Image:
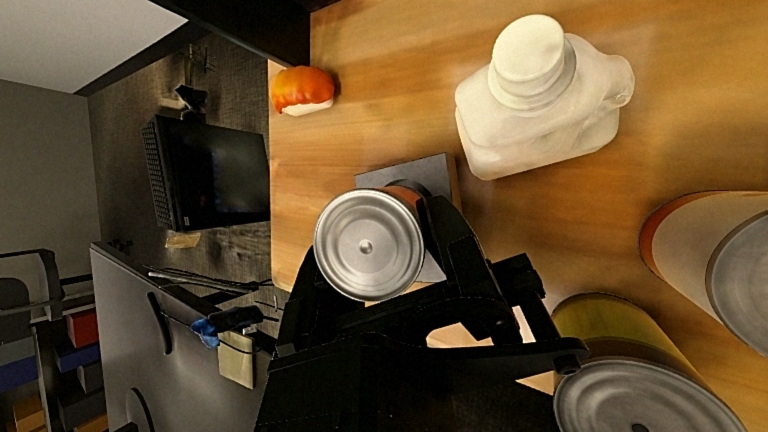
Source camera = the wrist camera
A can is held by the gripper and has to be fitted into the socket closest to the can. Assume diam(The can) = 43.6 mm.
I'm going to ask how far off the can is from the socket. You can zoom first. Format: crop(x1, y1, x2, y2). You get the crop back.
crop(260, 60, 530, 330)
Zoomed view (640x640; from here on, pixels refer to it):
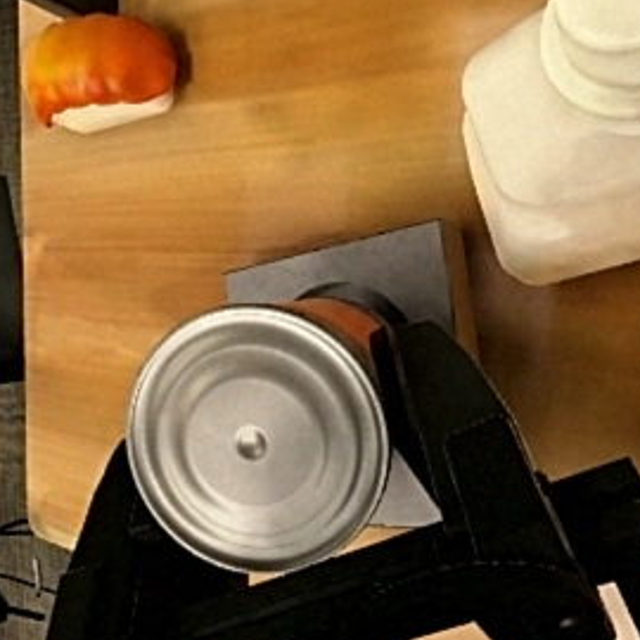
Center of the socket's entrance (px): (338, 371)
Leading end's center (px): (325, 383)
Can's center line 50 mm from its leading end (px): (269, 428)
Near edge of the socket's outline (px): (421, 354)
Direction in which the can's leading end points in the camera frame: [0.25, -0.13, 0.96]
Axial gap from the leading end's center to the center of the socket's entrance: 9.5 mm
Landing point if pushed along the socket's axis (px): (343, 379)
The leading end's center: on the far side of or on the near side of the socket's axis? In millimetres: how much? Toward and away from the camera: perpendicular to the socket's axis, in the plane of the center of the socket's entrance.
Near side, 0.9 mm
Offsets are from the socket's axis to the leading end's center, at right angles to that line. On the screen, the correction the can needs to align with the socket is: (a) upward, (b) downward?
(a) upward
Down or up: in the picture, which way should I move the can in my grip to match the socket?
up
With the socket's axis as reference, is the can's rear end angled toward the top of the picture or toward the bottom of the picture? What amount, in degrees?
Down, 6 deg
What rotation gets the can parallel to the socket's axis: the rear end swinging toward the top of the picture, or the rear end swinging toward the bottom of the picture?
Up
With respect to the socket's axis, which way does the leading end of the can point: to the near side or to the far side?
Far side
